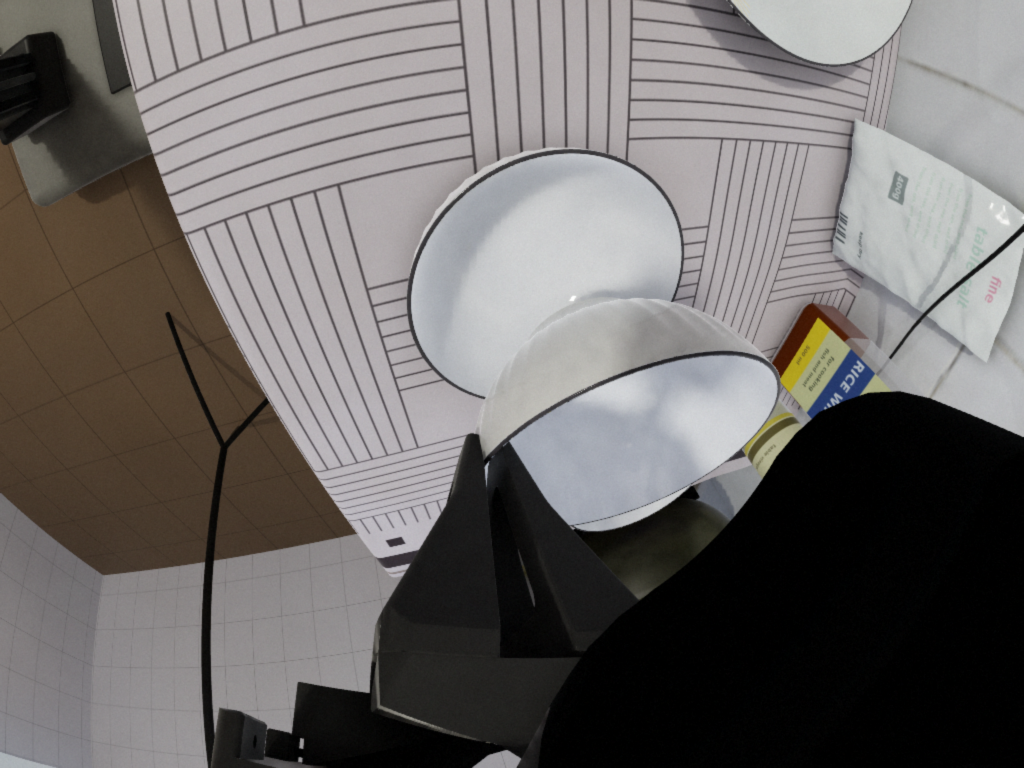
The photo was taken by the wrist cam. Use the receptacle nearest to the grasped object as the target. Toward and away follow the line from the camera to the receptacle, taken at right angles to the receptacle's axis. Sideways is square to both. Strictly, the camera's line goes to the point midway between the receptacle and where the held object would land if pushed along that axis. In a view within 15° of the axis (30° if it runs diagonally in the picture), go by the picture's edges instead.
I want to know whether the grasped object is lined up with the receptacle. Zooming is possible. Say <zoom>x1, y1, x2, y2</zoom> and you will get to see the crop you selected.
<zoom>300, 0, 900, 600</zoom>
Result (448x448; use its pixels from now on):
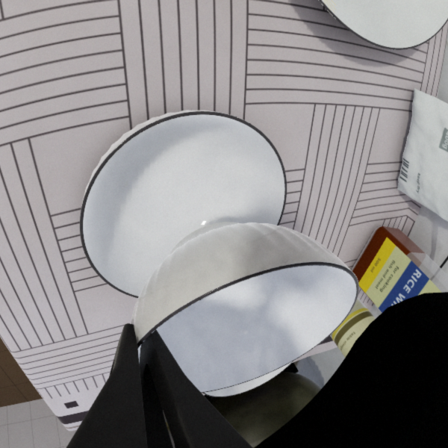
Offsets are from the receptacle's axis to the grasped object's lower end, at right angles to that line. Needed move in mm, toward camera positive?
24.2 mm
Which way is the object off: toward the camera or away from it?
Away from the camera, 24.2 mm.
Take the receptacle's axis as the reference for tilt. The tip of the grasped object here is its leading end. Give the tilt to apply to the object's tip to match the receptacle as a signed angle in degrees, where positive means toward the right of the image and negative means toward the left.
-7°
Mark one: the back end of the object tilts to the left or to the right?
left
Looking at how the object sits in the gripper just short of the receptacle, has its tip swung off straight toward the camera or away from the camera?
Its tip has swung 6° toward the camera.
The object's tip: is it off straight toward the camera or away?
Toward, by 6°.
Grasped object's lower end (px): x=213, y=258
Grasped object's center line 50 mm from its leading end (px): x=246, y=336
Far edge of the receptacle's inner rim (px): x=230, y=278
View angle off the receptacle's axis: 39°
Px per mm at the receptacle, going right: 1.9
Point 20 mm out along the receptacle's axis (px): x=207, y=243
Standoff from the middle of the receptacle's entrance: 7.7 mm
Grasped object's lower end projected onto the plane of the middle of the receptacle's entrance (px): x=208, y=250
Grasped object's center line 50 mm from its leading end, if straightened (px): x=255, y=325
